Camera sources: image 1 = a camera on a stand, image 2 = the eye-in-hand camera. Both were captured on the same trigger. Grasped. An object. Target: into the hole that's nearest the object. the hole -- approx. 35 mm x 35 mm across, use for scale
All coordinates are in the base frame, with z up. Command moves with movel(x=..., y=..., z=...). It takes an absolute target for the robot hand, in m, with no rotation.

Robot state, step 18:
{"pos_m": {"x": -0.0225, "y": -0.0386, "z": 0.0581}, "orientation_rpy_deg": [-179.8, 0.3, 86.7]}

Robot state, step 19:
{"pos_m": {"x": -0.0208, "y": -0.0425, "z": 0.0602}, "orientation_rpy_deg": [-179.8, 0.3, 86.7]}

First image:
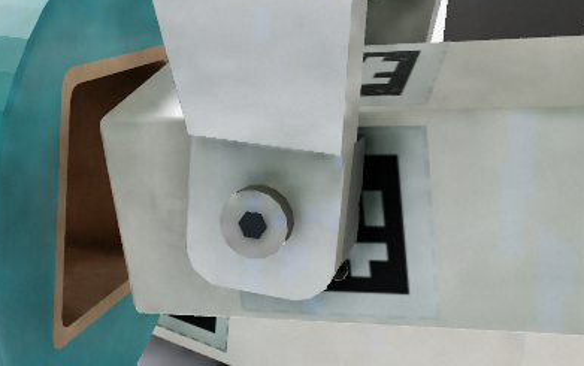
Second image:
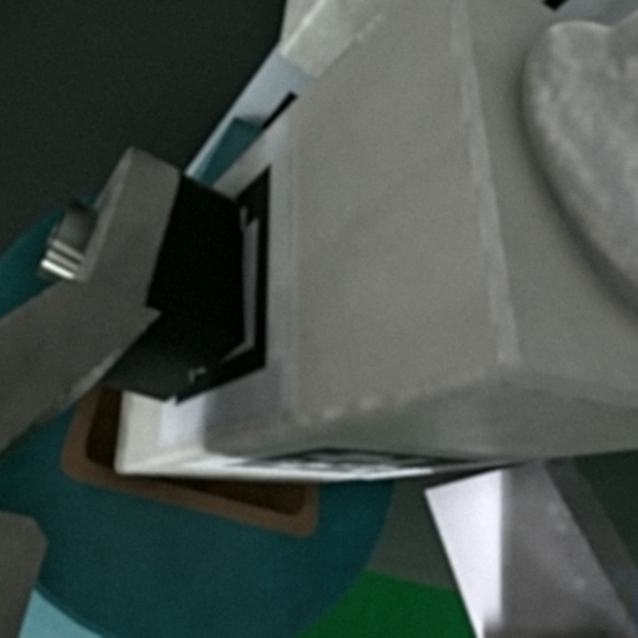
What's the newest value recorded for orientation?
[-179.8, 0.3, 86.7]
